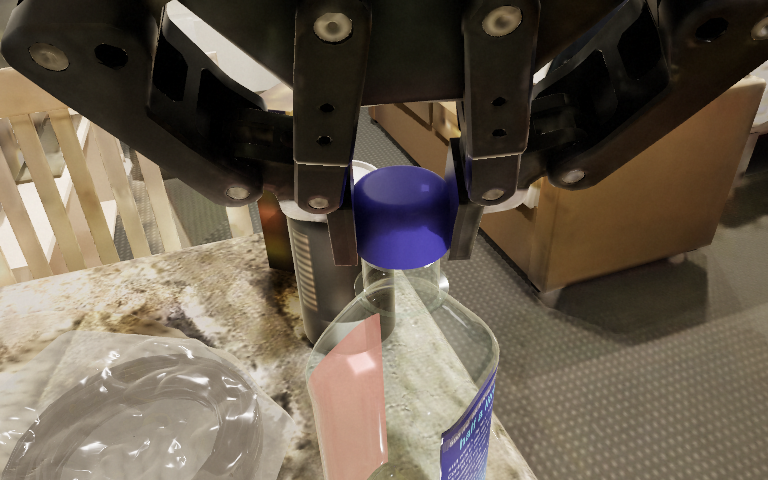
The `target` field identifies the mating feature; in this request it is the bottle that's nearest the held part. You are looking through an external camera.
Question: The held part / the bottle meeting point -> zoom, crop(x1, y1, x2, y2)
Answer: crop(310, 150, 480, 320)
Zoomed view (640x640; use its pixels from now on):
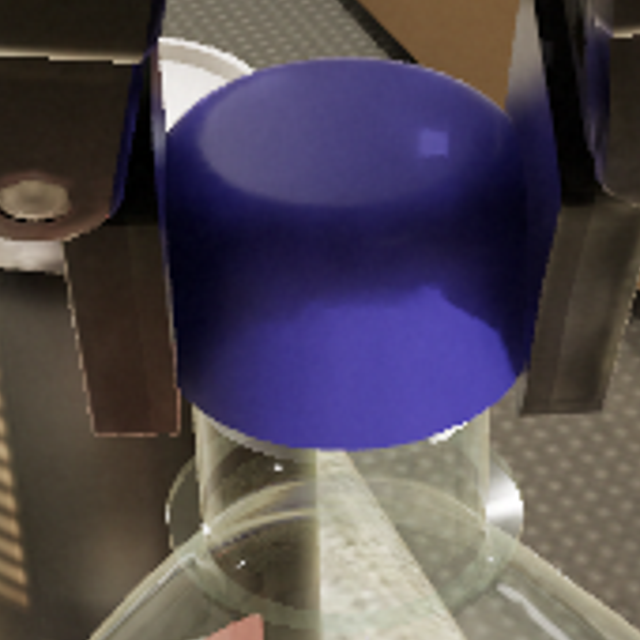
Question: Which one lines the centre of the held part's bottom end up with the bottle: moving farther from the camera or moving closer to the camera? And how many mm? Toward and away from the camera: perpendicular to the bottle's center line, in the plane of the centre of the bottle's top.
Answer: Closer, 0.6 mm
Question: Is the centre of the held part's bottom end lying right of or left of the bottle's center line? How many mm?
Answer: Right, 0.5 mm
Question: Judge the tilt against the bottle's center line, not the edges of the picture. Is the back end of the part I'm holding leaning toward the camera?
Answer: Yes.
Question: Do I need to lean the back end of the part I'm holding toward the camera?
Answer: No.
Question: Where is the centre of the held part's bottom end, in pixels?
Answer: (344, 335)
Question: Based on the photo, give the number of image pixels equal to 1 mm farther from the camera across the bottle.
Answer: 6.6
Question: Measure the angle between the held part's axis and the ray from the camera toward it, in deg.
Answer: 53°
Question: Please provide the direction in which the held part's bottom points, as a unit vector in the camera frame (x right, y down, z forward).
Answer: [0.04, 0.80, 0.60]
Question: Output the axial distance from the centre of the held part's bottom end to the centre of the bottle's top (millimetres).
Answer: 3.7 mm
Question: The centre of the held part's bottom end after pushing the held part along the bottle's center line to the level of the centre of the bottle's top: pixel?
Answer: (345, 371)
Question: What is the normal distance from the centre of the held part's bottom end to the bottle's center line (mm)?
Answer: 0.7 mm
